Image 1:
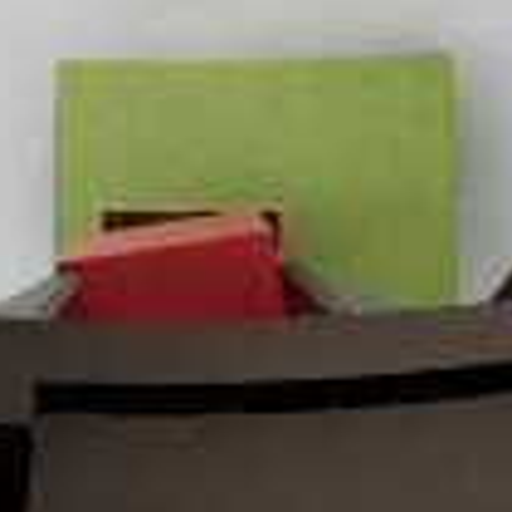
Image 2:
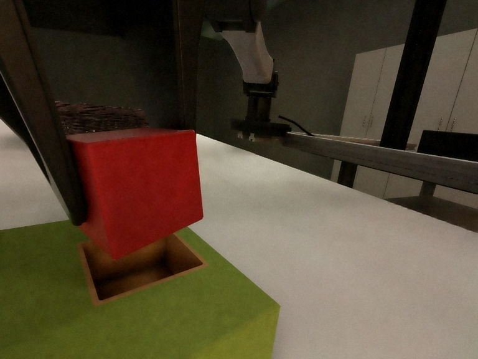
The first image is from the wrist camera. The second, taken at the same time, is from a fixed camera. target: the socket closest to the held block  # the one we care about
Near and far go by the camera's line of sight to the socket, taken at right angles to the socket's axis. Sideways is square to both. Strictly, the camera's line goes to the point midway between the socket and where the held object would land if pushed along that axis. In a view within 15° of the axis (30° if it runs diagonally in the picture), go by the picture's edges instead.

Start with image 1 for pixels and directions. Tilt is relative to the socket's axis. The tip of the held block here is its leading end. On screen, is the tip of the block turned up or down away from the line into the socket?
up
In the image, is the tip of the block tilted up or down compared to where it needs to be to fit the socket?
up
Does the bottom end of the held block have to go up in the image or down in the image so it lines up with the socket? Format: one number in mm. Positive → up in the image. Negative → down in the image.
0.3
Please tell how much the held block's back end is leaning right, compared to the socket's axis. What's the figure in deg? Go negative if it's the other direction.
8
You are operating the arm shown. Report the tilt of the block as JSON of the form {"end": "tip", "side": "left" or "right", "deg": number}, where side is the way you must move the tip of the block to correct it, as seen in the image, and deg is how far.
{"end": "tip", "side": "right", "deg": 8}
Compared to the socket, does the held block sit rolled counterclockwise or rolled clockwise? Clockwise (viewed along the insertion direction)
Counterclockwise
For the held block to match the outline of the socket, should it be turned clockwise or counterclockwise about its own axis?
Clockwise
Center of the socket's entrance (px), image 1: x=188, y=302
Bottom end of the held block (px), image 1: x=179, y=313
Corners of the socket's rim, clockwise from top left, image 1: x=101, y=210, x=280, y=211, x=278, y=393, x=98, y=387
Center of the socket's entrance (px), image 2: x=141, y=253
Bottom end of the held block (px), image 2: x=140, y=222
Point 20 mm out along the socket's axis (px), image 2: x=141, y=197
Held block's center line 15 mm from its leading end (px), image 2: x=132, y=178
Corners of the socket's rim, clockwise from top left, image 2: x=81, y=243, x=165, y=226, x=204, y=264, x=99, y=301
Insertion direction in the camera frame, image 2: [-0.10, 0.96, 0.25]
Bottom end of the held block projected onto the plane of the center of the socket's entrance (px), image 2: x=140, y=253
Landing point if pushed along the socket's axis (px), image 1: x=189, y=304
